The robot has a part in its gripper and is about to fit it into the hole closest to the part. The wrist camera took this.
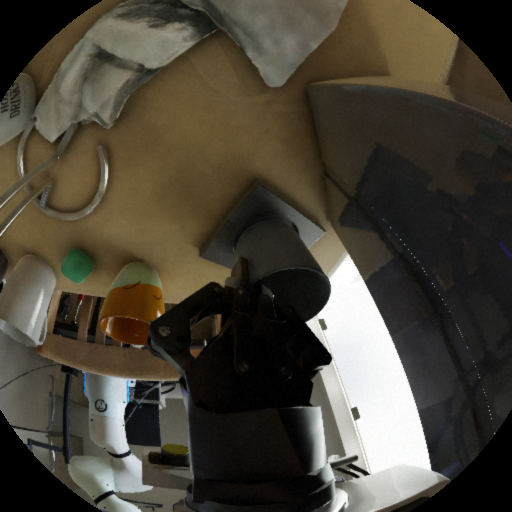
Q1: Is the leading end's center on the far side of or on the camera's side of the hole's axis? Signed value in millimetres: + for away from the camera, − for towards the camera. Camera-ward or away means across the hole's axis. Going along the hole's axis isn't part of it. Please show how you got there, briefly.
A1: Leading end at [268, 248], hole at [267, 243]
Gap along the axis ≈ 7.7 mm
Pushed straight in, it lands at [266, 244]
Its miss has a component of 0.2 px away from the camera
Scale that way ≈ 0.57 px/mm
Offset = 0.2 / 0.57 = 0.4 mm
Final answer: 0.4

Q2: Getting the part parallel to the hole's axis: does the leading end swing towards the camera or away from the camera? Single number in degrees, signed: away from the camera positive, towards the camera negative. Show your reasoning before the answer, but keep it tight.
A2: Leading end at [268, 248]
50 mm back along its center line: [277, 275]
If it were straight, that would be at [279, 280]
The difference has a component of 4.5 px towards the camera
At about 0.56 px/mm, that's 4.5 / 0.56 = 8.0 mm
Its rear end leans asin(8.0 / 50) = 9° that way, so its leading end points away from the camera
Final answer: -9

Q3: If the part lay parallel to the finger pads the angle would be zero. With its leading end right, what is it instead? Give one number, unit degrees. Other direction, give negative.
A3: -2

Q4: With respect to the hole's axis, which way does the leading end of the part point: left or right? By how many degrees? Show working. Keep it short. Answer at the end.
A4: Leading end at [268, 248]
50 mm back along its center line: [277, 275]
If it were straight, that would be at [279, 280]
The difference has a component of 0.5 px left
At about 0.96 px/mm, that's 0.5 / 0.96 = 0.5 mm
Its rear end leans asin(0.5 / 50) = 1° that way, so its leading end points right
Final answer: Right, 1°

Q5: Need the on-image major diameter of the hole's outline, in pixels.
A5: 68 px

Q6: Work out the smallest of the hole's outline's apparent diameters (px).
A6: 49 px

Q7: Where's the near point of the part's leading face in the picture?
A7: [258, 221]

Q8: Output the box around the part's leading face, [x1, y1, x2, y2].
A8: [236, 219, 298, 272]

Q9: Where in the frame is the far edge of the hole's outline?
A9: [274, 264]

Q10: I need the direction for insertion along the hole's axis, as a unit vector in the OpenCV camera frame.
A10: [-0.19, -0.70, 0.69]

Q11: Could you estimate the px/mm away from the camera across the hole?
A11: 0.6

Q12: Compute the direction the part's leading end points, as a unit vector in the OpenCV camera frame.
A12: [-0.14, -0.59, 0.79]
